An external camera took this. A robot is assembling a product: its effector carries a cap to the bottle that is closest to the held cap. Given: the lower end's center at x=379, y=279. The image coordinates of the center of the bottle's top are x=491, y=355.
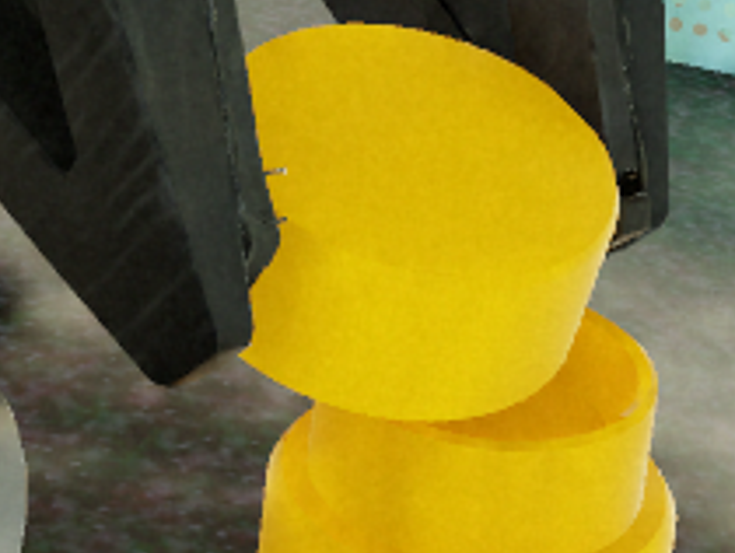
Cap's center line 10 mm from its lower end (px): x=411, y=170
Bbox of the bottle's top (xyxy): [323, 275, 659, 447]
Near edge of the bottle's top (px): x=484, y=445
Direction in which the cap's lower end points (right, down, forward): [-0.24, 0.72, 0.65]
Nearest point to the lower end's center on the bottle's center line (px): x=500, y=290
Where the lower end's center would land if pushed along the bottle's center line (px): x=372, y=344
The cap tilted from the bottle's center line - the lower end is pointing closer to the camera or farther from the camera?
Farther
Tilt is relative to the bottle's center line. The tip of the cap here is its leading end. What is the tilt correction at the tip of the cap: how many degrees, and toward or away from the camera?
11.7° toward the camera
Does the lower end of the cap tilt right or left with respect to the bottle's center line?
Left
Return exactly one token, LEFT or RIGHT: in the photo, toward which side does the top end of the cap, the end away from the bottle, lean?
RIGHT
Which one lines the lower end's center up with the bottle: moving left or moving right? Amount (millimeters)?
Right, 8.7 mm
